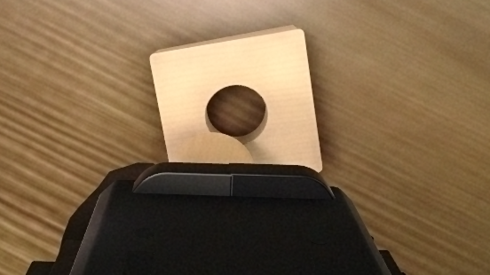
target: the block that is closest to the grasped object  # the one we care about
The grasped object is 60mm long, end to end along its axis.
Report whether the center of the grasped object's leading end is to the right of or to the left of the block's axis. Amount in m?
Left, 0.0067 m
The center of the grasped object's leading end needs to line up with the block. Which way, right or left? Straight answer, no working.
Right
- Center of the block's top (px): (237, 113)
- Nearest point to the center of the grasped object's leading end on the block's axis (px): (237, 122)
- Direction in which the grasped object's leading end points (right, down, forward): [0.04, -0.18, 0.98]
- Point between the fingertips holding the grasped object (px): (213, 218)
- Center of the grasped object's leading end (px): (212, 173)
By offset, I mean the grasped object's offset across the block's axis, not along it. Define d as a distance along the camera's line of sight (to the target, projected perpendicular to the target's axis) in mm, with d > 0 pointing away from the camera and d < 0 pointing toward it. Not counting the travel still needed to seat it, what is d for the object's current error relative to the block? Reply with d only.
15.1
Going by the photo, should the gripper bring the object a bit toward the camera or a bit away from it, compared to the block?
A bit toward the camera, 15.1 mm.
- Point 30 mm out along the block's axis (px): (238, 140)
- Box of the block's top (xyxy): [148, 27, 325, 194]
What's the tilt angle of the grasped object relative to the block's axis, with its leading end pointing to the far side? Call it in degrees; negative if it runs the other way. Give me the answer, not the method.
-1
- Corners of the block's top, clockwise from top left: (148, 54), (303, 27), (325, 173), (174, 194)
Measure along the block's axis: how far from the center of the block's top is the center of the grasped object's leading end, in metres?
Unclear when looking along the axis: about 0.0080 to 0.0270 m. A side view would help.
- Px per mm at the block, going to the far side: 3.3
